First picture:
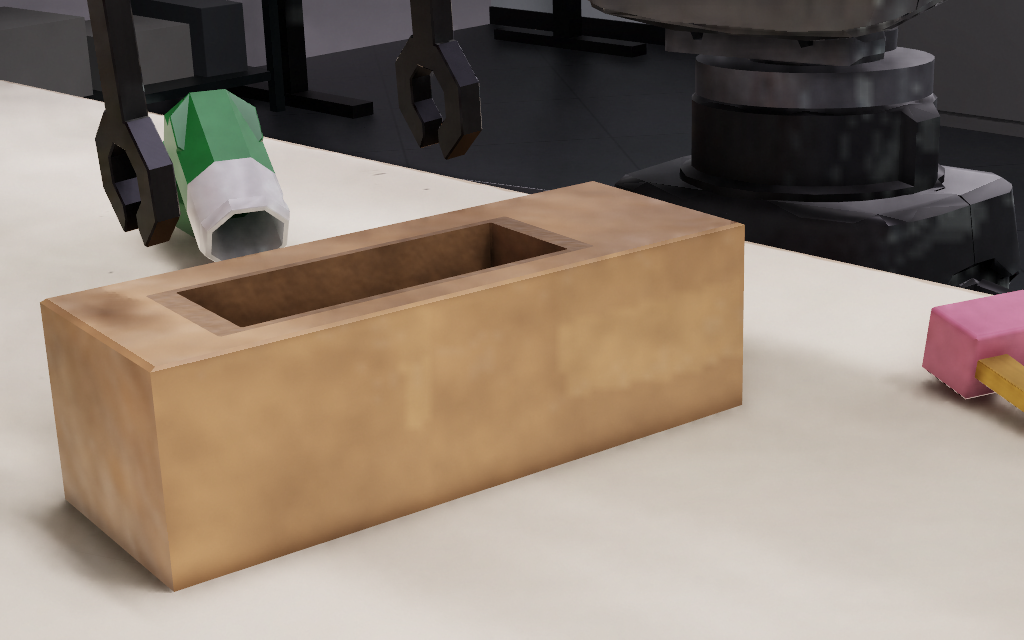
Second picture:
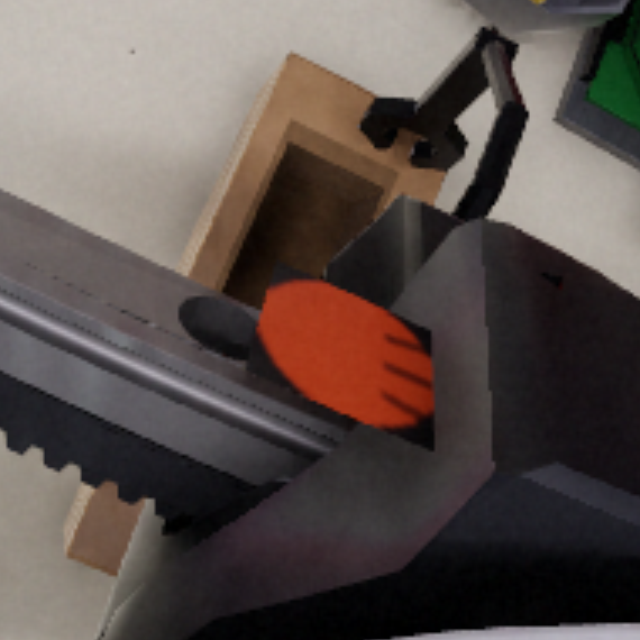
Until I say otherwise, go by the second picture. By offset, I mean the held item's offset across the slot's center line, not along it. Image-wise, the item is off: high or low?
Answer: High
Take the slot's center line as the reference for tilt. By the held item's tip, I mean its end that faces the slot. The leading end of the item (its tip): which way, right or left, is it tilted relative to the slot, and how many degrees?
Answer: Right, 2°
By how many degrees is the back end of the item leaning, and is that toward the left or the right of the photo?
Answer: 2°, toward the left.
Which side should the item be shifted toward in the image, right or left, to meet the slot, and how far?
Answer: Left, 11.1 mm
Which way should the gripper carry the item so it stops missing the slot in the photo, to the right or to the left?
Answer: It should carry it to the left.
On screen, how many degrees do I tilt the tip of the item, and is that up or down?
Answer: 7°, up
